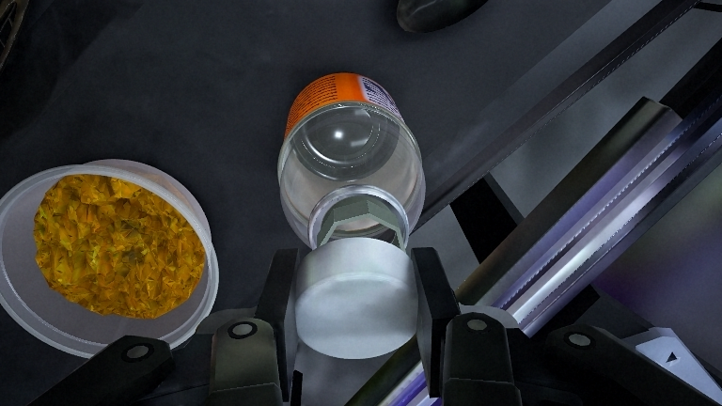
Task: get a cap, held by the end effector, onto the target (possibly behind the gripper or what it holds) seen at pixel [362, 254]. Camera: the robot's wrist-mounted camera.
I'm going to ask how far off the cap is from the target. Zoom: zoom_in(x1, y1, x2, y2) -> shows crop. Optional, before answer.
zoom_in(170, 110, 440, 380)
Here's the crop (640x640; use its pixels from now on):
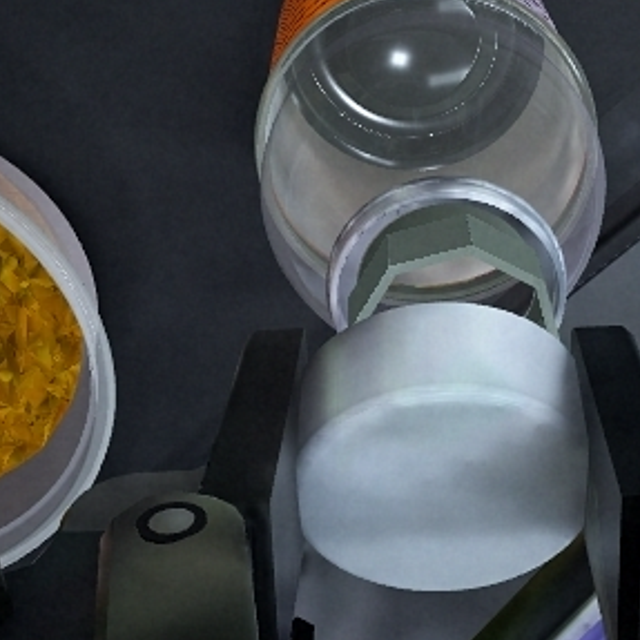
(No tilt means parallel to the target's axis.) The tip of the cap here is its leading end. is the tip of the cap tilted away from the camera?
no
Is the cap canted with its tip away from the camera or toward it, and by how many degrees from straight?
Tip toward the camera, 15°
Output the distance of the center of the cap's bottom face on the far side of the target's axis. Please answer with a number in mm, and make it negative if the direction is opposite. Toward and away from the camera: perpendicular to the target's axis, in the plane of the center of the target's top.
-4.6
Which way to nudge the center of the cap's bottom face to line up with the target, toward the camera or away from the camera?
away
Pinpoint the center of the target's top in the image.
[456, 342]
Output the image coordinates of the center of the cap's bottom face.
[439, 409]
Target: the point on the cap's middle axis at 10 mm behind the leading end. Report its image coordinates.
[444, 476]
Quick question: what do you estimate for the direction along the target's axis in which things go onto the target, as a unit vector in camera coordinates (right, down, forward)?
[-0.06, -0.41, 0.91]
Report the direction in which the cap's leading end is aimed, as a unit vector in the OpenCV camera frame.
[-0.05, -0.63, 0.77]
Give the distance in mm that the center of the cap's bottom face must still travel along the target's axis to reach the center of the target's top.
23.0 mm
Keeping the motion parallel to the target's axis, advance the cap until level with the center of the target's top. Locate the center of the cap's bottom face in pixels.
[430, 315]
